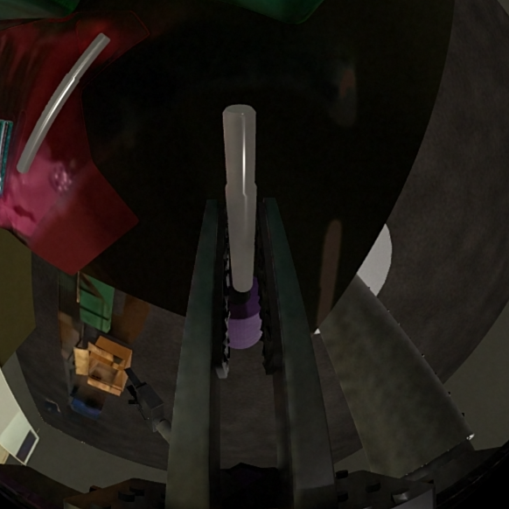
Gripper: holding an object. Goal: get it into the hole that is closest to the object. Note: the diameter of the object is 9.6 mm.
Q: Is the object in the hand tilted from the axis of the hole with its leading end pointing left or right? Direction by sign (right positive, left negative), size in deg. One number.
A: 0
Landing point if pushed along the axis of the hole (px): (242, 288)
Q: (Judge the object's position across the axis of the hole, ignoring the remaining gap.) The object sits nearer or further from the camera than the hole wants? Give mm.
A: Further, 3.6 mm.
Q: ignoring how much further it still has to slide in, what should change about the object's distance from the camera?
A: make it closer
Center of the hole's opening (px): (238, 294)
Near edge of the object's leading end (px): (242, 293)
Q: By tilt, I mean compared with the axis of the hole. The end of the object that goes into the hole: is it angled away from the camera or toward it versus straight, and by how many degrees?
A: Away from the camera, 6°
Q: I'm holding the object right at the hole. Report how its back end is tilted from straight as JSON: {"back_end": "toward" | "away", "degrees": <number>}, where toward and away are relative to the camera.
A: {"back_end": "toward", "degrees": 6}
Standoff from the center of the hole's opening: 3.3 mm
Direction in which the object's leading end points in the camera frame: [0.03, 0.68, 0.73]
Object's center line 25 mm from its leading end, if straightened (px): (242, 249)
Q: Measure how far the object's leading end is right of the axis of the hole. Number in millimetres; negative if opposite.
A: 2.2
